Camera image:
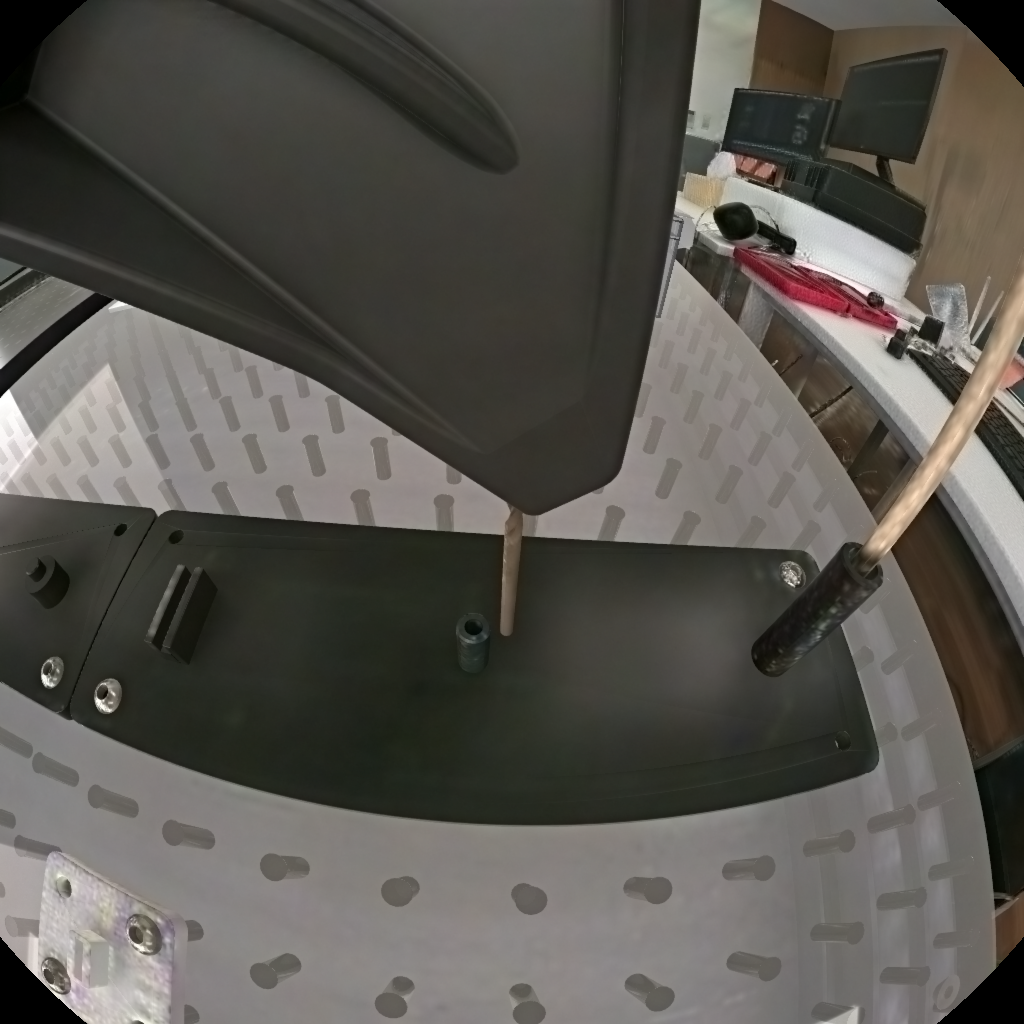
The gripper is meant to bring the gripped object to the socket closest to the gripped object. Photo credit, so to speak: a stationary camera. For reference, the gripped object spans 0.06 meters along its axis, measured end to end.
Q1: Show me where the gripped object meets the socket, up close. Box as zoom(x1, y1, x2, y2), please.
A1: zoom(420, 530, 570, 680)
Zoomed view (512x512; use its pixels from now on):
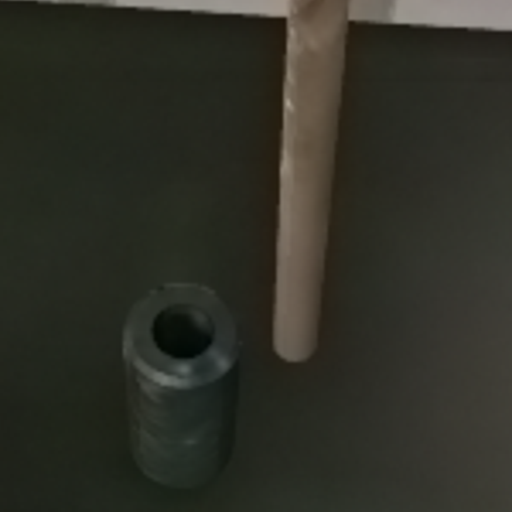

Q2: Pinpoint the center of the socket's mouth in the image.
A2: x=182, y=331

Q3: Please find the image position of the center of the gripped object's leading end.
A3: x=294, y=344

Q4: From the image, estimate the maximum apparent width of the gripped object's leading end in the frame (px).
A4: 43 px

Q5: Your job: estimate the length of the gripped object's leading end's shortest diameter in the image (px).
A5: 38 px

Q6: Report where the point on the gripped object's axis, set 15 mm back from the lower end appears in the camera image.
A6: x=304, y=201

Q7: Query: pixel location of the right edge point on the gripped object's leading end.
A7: x=316, y=345

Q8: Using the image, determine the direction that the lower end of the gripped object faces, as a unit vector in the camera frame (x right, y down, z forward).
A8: [-0.04, 0.65, 0.76]

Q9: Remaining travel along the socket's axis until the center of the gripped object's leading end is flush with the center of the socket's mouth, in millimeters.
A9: 0.3 mm

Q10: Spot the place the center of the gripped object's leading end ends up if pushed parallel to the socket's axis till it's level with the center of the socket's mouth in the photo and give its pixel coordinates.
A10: x=294, y=346

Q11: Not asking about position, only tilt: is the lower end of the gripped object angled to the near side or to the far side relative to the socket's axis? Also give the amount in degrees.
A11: far side, 2°

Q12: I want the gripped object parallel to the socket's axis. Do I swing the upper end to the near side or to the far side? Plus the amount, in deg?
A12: far side, 2°

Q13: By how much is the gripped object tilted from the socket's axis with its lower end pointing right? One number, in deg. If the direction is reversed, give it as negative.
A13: 2

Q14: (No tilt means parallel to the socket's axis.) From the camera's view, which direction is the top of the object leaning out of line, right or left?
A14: Left

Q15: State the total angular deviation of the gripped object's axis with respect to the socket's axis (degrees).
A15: 3°

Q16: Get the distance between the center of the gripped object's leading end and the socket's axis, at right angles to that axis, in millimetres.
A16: 6.0 mm
